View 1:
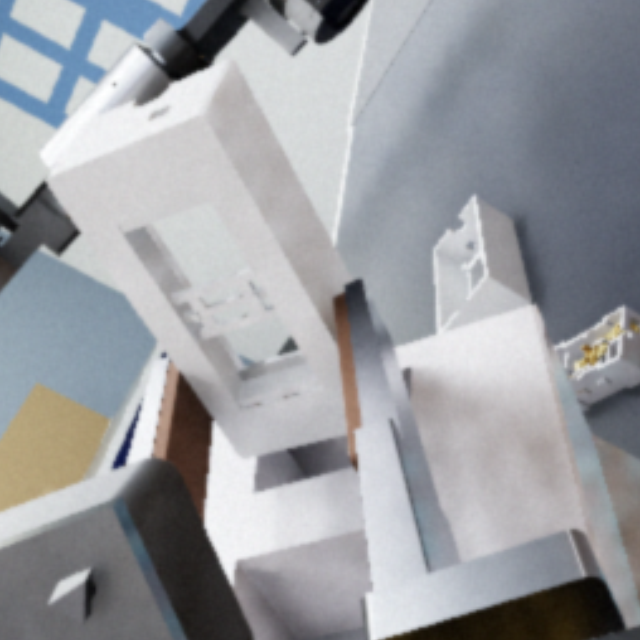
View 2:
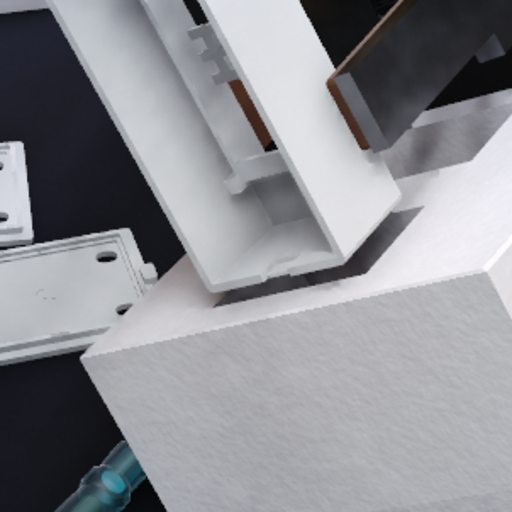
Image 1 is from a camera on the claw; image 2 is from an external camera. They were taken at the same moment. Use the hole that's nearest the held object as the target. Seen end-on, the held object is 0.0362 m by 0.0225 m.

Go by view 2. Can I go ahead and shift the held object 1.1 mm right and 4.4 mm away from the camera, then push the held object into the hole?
Not yet. Twist the held object 2 deg counterclockwise, as seen from its tail end. Then make that move, and slide it straight in.

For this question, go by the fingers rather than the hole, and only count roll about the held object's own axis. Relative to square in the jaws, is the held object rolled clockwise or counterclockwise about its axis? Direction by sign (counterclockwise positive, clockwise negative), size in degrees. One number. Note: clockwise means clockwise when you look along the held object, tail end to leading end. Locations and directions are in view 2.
-9
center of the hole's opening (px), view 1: (331, 429)
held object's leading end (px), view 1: (316, 407)
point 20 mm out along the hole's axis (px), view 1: (291, 365)
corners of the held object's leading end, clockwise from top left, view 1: (254, 391), (392, 353), (389, 426), (238, 462)
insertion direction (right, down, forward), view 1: [0.45, 0.77, 0.44]
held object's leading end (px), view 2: (309, 247)
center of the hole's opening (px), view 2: (320, 256)
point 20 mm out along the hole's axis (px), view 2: (272, 166)
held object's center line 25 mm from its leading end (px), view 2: (247, 133)
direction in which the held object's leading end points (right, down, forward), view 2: [0.45, 0.83, 0.31]
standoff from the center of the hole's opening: 3.9 mm
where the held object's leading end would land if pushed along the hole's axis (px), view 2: (318, 265)
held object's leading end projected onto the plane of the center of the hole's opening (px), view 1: (323, 418)

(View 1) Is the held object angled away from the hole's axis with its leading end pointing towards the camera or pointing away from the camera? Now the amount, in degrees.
1 deg away

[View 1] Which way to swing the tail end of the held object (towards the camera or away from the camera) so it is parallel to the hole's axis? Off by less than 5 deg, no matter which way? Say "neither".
neither
